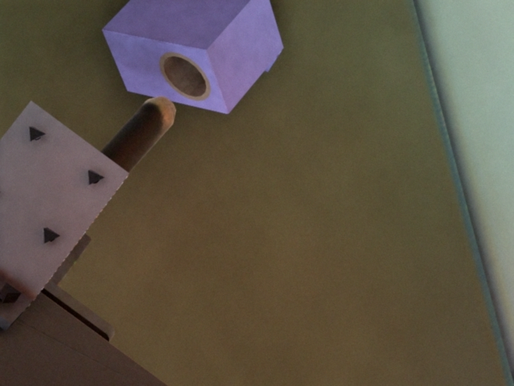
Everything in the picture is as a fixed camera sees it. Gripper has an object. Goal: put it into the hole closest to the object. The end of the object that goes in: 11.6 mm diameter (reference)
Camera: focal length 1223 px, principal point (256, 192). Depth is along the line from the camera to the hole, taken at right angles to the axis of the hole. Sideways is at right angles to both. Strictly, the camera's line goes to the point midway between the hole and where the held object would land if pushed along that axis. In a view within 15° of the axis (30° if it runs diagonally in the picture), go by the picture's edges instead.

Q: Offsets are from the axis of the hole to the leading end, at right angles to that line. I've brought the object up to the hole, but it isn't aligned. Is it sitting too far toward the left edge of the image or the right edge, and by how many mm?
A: The right edge, 1.6 mm

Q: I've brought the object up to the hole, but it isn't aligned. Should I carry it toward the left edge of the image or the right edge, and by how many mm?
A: The left edge, 1.6 mm

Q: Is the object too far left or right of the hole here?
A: right

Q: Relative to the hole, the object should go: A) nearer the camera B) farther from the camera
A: B
